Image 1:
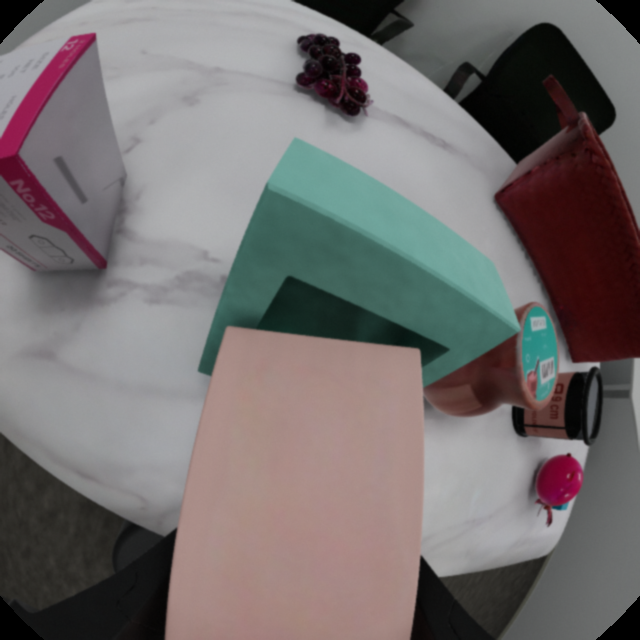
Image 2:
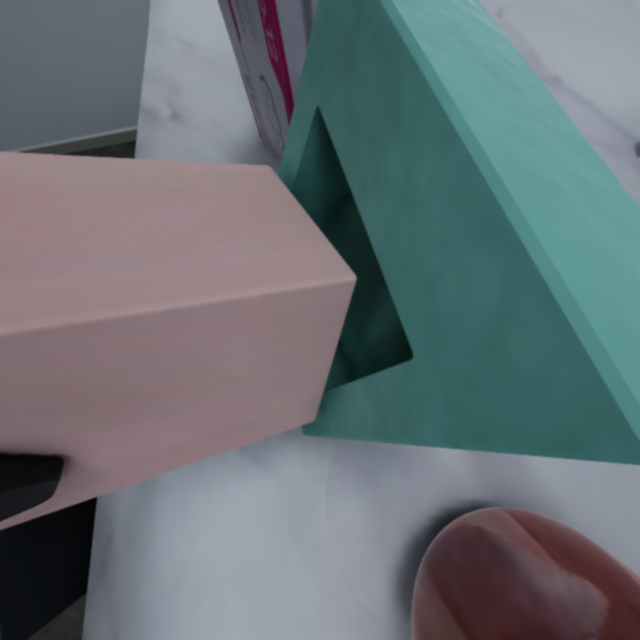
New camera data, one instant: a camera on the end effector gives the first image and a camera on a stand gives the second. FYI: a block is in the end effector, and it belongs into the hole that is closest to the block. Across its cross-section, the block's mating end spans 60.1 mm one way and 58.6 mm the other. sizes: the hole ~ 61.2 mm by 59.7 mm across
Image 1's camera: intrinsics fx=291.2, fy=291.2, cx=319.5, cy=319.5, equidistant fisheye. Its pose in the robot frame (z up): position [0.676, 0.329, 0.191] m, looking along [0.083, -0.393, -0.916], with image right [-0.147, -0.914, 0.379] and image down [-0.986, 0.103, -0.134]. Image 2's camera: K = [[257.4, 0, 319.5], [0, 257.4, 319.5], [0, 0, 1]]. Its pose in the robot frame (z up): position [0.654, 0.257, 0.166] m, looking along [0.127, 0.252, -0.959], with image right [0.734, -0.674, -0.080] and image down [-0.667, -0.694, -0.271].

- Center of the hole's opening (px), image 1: (333, 360)
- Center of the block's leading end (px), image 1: (319, 376)
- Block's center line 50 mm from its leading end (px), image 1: (303, 511)
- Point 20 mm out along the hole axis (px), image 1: (329, 412)
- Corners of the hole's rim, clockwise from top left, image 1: (287, 274), (452, 349), (357, 404), (233, 366)
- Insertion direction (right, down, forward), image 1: [0.09, -0.78, 0.62]
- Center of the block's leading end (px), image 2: (293, 295)
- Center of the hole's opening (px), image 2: (311, 284)
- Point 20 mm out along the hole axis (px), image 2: (242, 290)
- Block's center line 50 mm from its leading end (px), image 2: (105, 324)
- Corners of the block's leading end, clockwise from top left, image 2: (270, 164), (361, 276), (316, 421), (269, 303)
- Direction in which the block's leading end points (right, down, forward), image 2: [0.91, -0.18, 0.37]
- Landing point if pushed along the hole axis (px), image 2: (302, 295)
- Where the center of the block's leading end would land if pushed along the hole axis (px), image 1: (320, 369)
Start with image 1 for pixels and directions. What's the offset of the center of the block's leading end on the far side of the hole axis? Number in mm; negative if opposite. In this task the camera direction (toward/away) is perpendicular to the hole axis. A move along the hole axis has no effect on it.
+7.7
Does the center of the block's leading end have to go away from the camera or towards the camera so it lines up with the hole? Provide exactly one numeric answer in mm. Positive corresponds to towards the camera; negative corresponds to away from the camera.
+7.7
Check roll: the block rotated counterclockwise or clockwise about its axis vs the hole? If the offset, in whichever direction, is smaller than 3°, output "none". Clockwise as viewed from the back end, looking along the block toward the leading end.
Counterclockwise
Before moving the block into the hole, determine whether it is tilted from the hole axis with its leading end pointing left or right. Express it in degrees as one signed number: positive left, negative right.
-0.4
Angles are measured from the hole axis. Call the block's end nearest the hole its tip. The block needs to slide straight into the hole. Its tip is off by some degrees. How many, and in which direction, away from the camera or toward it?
3.2 degrees, toward the camera.
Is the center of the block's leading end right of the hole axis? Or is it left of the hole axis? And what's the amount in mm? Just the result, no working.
Left, 4.7 mm
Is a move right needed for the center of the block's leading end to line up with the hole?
Yes
